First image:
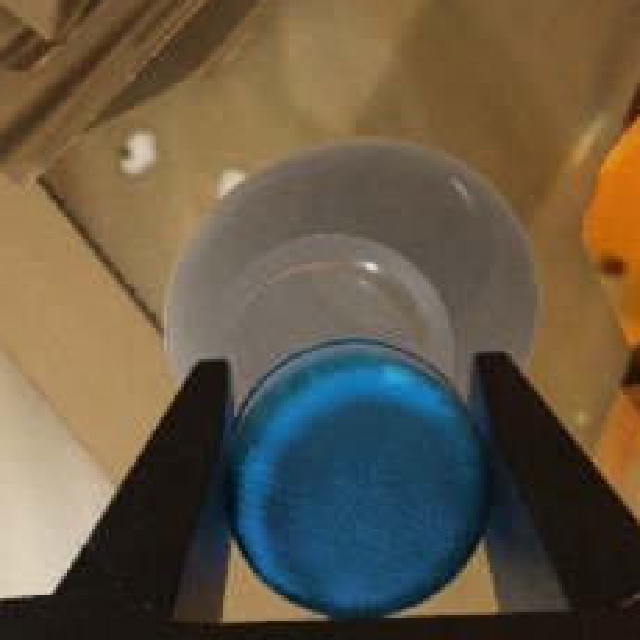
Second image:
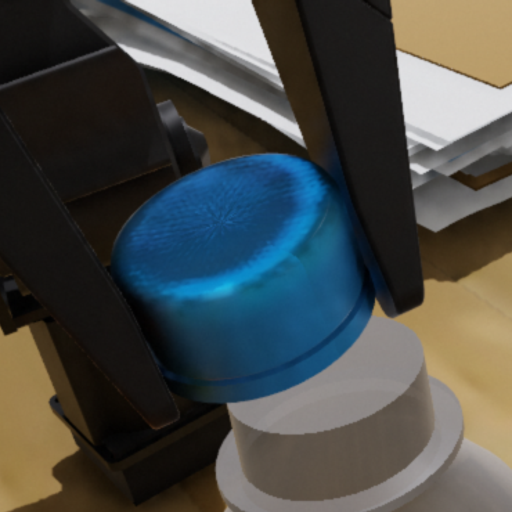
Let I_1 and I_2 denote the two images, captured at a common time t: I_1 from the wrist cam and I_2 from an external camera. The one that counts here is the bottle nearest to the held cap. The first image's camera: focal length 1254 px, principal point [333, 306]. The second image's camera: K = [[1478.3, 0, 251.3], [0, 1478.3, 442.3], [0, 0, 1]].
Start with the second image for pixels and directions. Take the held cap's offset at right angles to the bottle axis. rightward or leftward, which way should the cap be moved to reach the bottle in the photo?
rightward
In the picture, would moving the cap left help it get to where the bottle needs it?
No
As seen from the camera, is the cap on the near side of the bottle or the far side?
far
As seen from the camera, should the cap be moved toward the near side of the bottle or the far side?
near
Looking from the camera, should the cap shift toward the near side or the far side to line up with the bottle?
Near side
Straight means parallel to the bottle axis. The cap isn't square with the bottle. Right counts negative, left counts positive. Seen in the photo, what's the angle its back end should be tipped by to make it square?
-4°
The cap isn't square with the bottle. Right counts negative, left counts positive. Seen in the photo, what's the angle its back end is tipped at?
4°
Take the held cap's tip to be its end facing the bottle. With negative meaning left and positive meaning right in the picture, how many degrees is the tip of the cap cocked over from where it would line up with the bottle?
4°
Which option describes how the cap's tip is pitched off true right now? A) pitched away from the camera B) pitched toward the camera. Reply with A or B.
A
